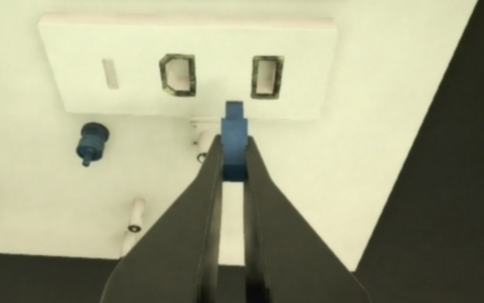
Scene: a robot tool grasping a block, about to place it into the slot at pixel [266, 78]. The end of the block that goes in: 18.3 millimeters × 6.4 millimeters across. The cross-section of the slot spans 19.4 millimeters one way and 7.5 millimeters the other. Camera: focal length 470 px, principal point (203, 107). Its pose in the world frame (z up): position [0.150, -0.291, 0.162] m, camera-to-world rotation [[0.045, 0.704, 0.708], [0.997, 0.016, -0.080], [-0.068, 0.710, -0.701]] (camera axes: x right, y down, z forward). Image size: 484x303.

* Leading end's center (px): (233, 118)
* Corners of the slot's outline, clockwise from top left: (258, 60), (277, 60), (273, 95), (255, 95)
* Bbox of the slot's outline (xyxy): [255, 60, 277, 95]
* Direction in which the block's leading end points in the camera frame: [0.05, -0.71, 0.70]
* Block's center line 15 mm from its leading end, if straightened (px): (232, 148)
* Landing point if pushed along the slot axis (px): (235, 74)
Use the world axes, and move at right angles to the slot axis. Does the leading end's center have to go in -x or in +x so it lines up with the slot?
+x
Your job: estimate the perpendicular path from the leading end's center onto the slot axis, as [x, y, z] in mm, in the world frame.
[2.2, 12.8, 0.0]
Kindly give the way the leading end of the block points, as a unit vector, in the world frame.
[0.00, -0.02, -1.00]
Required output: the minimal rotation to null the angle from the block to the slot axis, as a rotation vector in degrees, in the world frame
[1, 0, 0]
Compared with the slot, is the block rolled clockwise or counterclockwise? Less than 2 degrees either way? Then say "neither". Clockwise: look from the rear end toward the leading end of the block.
neither
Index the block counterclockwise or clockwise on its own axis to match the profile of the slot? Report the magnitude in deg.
0 degrees
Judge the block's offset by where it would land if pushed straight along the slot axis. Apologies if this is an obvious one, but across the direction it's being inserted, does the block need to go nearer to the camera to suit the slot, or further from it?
further
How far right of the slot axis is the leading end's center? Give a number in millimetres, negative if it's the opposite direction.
-12.8
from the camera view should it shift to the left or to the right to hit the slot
to the right
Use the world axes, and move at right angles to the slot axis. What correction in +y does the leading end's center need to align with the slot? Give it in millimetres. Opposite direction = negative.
12.8
